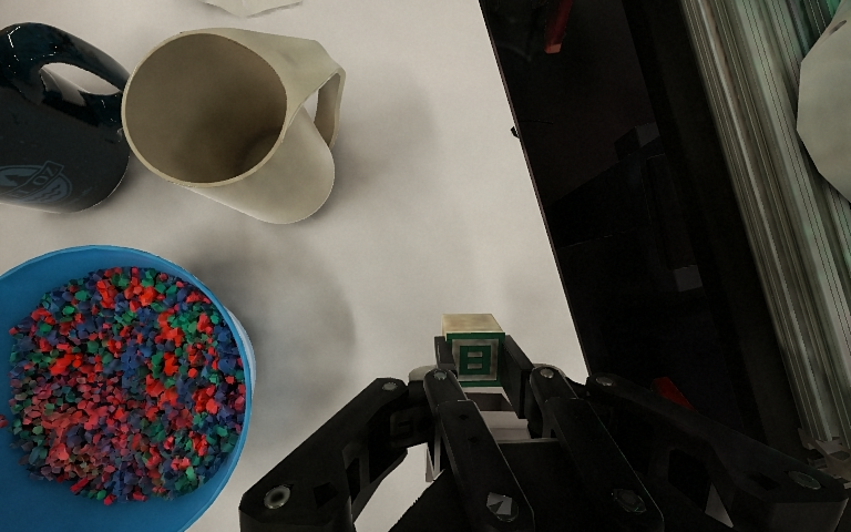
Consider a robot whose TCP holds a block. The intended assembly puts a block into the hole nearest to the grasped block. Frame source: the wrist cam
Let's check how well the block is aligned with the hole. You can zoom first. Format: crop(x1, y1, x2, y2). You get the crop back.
crop(400, 290, 560, 450)
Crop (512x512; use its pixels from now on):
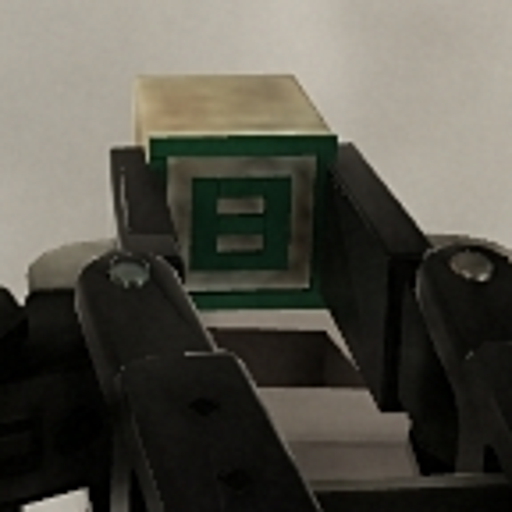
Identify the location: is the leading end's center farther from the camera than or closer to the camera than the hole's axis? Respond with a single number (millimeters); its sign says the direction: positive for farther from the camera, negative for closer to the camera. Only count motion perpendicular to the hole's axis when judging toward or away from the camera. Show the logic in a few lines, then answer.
Leading end at (222, 263), hole at (262, 355)
Gap along the axis ≈ 17.2 mm
Pushed straight in, it lands at (220, 370)
Its miss has a component of 18.8 px closer to the camera
Scale that way ≈ 2.04 px/mm
Offset = 18.8 / 2.04 = 9.2 mm
So: -9.2
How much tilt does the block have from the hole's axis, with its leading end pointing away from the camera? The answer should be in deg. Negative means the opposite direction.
15
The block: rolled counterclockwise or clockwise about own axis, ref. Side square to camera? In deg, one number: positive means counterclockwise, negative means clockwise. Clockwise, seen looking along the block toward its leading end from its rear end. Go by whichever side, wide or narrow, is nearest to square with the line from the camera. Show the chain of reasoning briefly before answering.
Across its leading end, its midline runs from (138, 265) to (307, 262)
Square to the camera, that would run from (138, 257) to (309, 270)
So it's rolled about 10° counterclockwise
So: 10
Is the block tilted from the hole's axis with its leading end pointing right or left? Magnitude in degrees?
1° left
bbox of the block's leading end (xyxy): [131, 221, 329, 313]
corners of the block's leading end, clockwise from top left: (131, 224), (287, 221), (329, 309), (146, 313)
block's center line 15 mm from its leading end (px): (225, 179)
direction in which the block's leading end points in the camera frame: [0.00, 0.98, 0.20]
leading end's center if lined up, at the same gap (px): (264, 253)
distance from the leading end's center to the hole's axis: 11.5 mm
